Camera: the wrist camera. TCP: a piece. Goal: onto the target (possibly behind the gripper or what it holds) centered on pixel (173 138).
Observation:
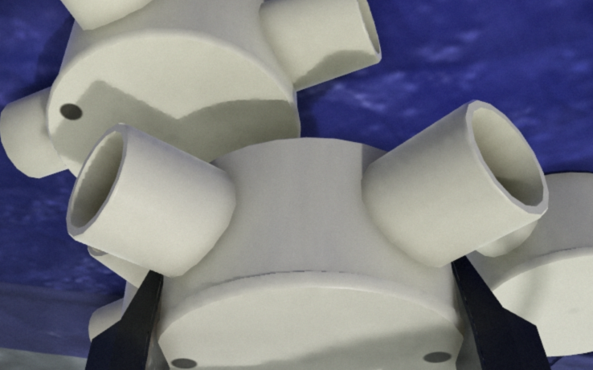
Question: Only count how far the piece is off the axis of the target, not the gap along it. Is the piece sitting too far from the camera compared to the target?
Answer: Yes
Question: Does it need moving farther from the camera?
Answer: No.
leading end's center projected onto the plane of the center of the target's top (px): (300, 150)
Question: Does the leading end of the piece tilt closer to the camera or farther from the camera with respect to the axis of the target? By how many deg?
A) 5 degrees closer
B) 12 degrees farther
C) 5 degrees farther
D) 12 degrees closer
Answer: A
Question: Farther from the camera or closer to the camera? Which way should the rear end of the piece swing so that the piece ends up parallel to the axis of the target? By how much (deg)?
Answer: 5 degrees closer
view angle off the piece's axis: 56 degrees
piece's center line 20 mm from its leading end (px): (305, 293)
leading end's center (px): (303, 220)
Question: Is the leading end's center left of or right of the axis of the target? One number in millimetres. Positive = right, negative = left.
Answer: 33
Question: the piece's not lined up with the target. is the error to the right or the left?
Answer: to the right
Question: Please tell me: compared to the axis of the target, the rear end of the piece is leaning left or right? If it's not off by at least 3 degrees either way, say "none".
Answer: none
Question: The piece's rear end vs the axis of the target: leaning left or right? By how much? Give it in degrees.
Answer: 0 degrees
